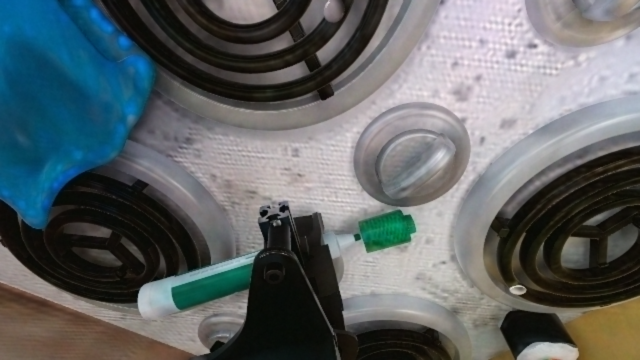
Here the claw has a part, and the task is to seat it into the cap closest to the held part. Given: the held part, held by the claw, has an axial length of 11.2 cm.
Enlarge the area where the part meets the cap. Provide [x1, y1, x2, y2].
[300, 180, 400, 280]
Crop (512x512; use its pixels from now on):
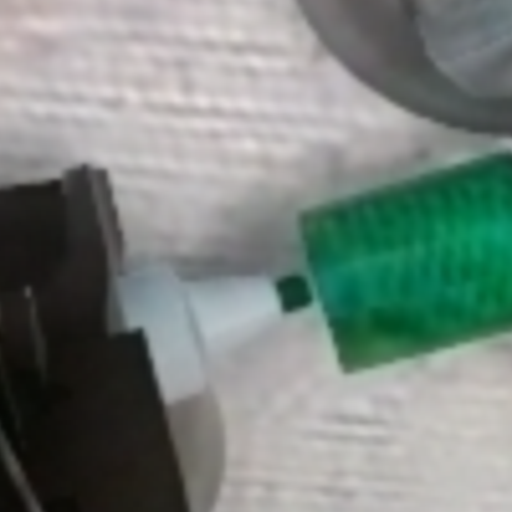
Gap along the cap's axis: 0.9 mm
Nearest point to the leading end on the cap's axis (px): [309, 295]
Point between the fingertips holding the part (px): [6, 335]
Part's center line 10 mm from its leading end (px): [217, 316]

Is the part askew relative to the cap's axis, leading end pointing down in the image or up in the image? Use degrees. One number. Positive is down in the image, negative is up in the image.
-1.6
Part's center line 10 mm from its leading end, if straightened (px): [216, 314]

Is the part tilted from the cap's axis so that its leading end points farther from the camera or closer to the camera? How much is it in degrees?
Farther, 10.6 degrees

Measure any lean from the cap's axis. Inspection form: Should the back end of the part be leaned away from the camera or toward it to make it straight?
The back end should be leaned 10.6° away from the camera.
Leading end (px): [307, 288]
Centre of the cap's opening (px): [318, 292]
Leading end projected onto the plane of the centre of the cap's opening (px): [316, 286]
